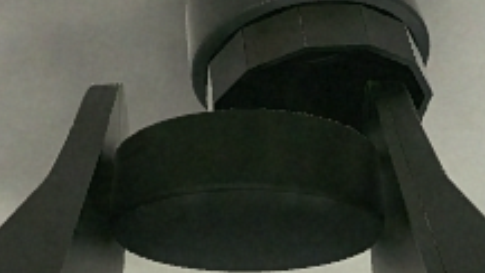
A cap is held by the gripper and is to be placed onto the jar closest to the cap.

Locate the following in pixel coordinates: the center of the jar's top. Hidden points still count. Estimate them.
(320, 115)

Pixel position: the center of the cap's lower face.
(246, 164)

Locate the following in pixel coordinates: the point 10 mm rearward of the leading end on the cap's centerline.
(246, 219)

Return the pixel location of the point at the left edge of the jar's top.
(210, 133)

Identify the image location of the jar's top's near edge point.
(313, 45)

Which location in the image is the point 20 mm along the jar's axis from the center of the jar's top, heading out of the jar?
(341, 213)

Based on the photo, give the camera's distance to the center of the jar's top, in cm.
14.8 cm

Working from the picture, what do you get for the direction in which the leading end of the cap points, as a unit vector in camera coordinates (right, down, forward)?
[0.00, -0.85, 0.53]

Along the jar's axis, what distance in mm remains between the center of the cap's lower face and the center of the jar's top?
8 mm

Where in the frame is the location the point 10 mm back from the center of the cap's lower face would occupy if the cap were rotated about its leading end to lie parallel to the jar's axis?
(253, 215)

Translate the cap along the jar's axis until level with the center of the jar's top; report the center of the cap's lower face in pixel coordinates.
(241, 129)

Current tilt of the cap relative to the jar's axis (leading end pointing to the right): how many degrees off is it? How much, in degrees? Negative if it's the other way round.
7

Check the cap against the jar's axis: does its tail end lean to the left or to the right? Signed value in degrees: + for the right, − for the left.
-7

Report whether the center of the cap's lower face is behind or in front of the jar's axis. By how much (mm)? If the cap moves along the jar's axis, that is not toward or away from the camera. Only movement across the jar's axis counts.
0 mm

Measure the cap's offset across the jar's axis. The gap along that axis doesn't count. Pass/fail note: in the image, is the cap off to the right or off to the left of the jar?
Off to the left

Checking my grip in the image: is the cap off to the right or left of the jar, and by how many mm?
Left, 15 mm

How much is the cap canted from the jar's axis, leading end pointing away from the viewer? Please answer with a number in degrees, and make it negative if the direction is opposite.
-8
